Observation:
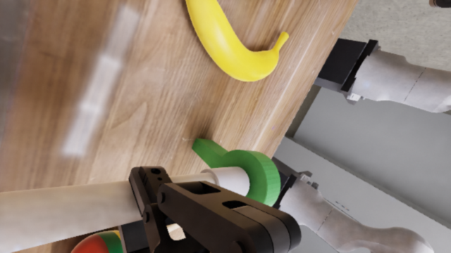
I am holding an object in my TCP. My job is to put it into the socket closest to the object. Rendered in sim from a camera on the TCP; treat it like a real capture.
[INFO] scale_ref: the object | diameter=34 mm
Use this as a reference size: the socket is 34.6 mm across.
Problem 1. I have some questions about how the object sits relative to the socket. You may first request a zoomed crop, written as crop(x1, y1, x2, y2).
crop(180, 140, 280, 240)
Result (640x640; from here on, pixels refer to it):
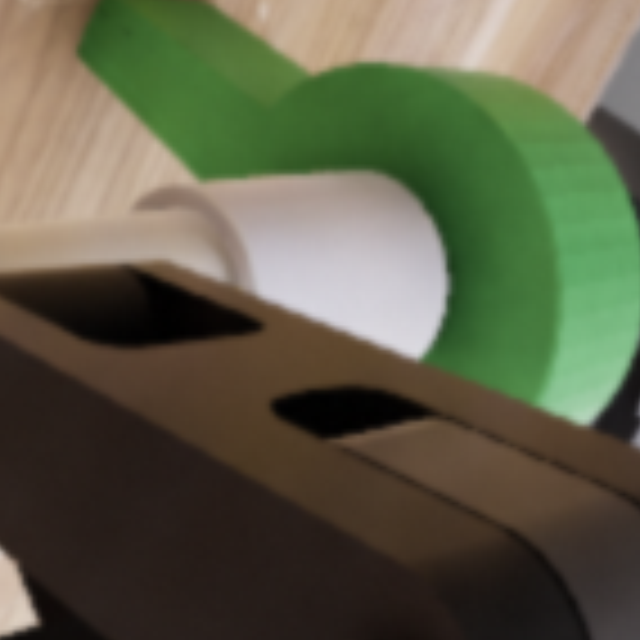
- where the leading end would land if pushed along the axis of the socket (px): (386, 268)
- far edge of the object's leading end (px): (296, 281)
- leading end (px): (367, 271)
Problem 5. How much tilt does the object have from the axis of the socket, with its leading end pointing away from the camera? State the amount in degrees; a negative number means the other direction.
-5
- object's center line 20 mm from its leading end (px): (287, 284)
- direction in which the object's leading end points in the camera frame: [0.68, 0.10, 0.72]
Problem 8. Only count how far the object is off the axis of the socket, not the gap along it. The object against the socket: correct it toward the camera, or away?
away
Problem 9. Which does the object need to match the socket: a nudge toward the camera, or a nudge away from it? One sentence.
It needs a nudge away from the camera.
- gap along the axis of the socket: 5.8 mm
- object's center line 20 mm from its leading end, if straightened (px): (295, 282)
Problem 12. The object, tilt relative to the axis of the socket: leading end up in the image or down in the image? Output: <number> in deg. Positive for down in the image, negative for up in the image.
-1
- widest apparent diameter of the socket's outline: 204 px
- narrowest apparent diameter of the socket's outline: 160 px
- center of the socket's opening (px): (366, 273)
